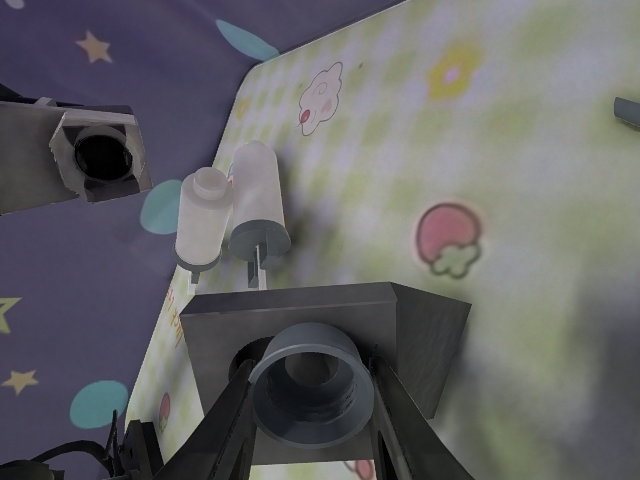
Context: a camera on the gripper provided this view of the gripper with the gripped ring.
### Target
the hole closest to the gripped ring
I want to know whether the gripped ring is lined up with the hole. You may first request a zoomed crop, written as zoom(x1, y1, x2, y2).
zoom(200, 200, 480, 480)
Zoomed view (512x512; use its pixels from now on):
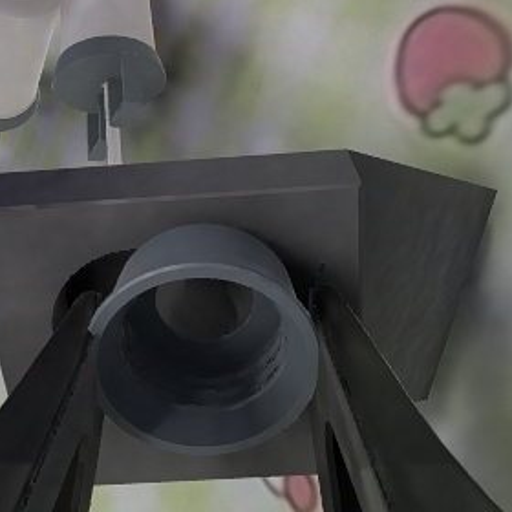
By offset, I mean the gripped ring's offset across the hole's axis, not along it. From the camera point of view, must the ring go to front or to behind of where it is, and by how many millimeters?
To behind, 9 mm
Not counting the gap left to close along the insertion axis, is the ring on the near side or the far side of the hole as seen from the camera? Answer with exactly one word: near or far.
near
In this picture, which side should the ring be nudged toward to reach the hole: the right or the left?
It should be nudged toward the left.
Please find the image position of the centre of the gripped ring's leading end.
[204, 298]
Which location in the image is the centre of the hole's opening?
[145, 329]
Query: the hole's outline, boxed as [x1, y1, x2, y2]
[52, 248, 239, 402]
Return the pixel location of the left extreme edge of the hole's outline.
[51, 319]
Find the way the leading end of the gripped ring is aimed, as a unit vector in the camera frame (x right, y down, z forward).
[0.00, -0.30, 0.95]
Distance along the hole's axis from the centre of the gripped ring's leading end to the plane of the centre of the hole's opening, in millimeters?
1 mm
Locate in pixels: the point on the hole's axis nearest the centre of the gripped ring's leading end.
[144, 334]
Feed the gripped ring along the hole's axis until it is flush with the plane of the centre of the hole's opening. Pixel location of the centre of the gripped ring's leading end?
[205, 293]
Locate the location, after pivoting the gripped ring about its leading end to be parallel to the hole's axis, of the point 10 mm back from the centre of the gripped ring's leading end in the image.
[202, 340]
